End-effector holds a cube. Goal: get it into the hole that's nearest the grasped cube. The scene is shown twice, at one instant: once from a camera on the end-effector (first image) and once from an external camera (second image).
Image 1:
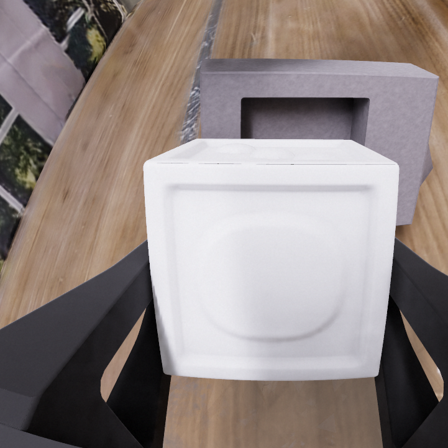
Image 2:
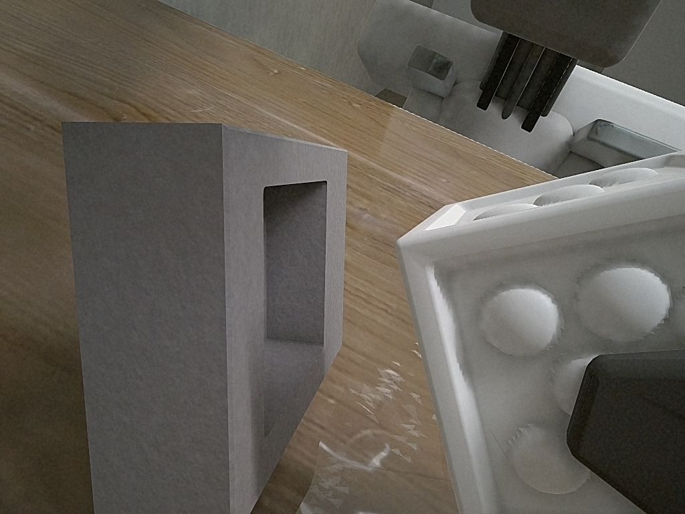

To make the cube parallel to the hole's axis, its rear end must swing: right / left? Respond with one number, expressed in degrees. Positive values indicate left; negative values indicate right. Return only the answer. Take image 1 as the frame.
-2
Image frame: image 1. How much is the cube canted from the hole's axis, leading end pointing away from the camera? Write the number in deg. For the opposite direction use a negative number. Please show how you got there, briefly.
Leading end at [273, 217]
50 mm back along its center line: [270, 280]
If it were straight, that would be at [301, 328]
The difference has a component of 47.1 px closer to the camera
At about 2.99 px/mm, that's 47.1 / 2.99 = 15.8 mm
Its rear end leans asin(15.8 / 50) = 18° that way, so its leading end points farther from the camera
Answer: 18
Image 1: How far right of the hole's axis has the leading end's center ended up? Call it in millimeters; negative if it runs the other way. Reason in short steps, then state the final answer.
Leading end at [273, 217], hole at [303, 158]
Gap along the axis ≈ 38.0 mm
Pushed straight in, it lands at [261, 168]
Its miss has a component of 43.6 px left
Scale that way ≈ 2.36 px/mm
Offset = 43.6 / 2.36 = 18.5 mm
Answer: -18.5
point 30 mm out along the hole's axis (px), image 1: [320, 193]
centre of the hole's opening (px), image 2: [301, 288]
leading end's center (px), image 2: [451, 343]
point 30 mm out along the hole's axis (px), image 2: [417, 297]
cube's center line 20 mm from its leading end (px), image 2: [555, 331]
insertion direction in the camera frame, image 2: [-0.98, -0.06, 0.19]
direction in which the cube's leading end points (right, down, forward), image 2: [-0.91, 0.19, 0.38]
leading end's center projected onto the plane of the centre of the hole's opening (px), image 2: [277, 326]
